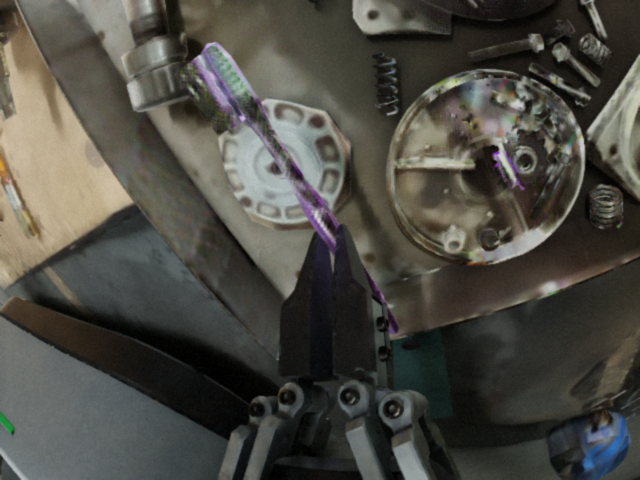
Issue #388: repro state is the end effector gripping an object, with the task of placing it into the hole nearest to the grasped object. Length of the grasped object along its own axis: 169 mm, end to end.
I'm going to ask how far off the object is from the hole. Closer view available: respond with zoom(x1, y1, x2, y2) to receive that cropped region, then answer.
zoom(350, 280, 450, 380)
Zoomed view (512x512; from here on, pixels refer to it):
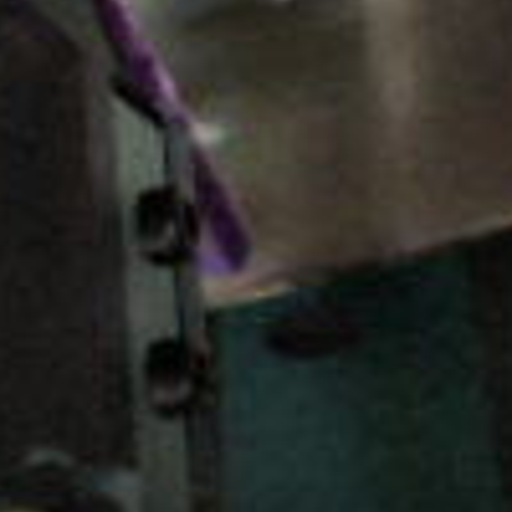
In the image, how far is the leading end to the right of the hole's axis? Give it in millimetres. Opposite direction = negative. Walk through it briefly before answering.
Leading end at x=228, y=270, hole at x=308, y=334
Gap along the axis ≈ 15.3 mm
Pushed straight in, it lands at x=255, y=345
Its miss has a component of 53.3 px to the left
Scale that way ≈ 8.27 px/mm
Offset = 53.3 / 8.27 = 6.4 mm
Answer: -6.4
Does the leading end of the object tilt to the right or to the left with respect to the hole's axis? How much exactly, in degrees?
Right, 7°
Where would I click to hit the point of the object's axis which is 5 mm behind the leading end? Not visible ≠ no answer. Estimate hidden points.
x=215, y=250
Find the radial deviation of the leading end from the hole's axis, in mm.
6.5 mm
